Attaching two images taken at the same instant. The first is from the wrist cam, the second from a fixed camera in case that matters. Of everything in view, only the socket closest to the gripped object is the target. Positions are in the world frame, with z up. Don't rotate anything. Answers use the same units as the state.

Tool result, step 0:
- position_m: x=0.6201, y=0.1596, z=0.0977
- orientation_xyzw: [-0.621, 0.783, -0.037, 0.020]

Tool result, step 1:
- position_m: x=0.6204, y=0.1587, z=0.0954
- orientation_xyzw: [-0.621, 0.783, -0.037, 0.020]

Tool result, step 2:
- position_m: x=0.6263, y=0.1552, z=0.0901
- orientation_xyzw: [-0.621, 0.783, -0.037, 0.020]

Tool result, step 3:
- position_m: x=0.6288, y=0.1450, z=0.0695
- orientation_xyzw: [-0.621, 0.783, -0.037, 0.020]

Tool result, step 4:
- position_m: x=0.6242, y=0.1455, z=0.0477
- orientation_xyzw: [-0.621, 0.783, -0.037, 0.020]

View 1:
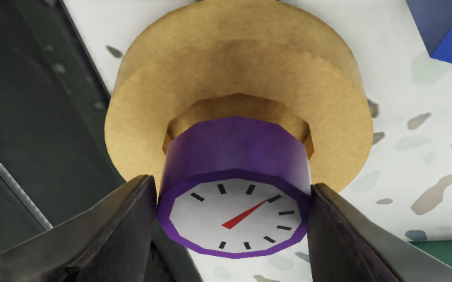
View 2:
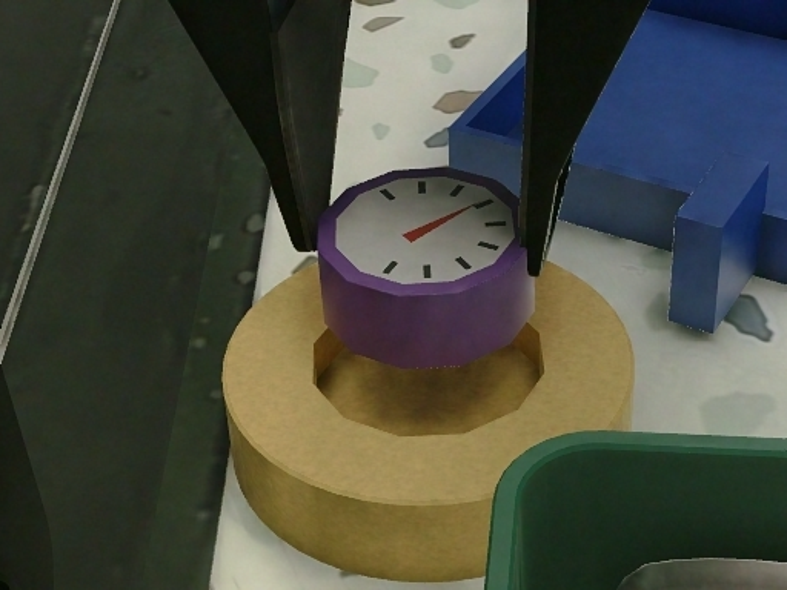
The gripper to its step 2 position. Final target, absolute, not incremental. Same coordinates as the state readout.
x=0.6263, y=0.1552, z=0.0901
